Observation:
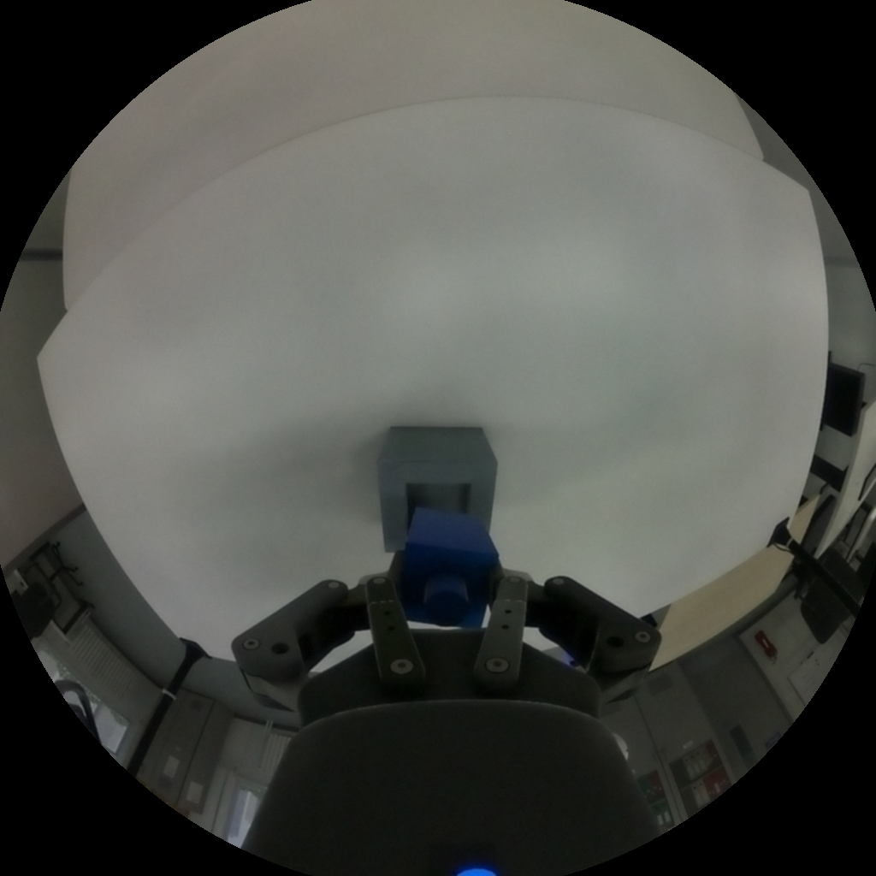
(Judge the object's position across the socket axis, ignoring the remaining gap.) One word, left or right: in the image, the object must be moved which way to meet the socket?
left

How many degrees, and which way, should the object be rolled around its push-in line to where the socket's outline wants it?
8.1° counterclockwise.

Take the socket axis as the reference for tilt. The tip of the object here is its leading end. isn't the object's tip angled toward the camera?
no

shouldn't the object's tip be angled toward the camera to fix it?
yes

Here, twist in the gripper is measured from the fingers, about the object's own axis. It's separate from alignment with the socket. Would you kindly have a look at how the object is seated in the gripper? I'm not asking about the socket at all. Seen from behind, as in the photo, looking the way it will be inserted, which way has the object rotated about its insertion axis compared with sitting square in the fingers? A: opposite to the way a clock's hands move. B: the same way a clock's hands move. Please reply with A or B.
B

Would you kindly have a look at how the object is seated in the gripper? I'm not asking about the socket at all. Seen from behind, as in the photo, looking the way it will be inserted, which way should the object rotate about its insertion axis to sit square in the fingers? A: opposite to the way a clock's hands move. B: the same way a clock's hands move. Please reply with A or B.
A

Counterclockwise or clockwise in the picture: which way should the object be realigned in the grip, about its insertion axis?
counterclockwise
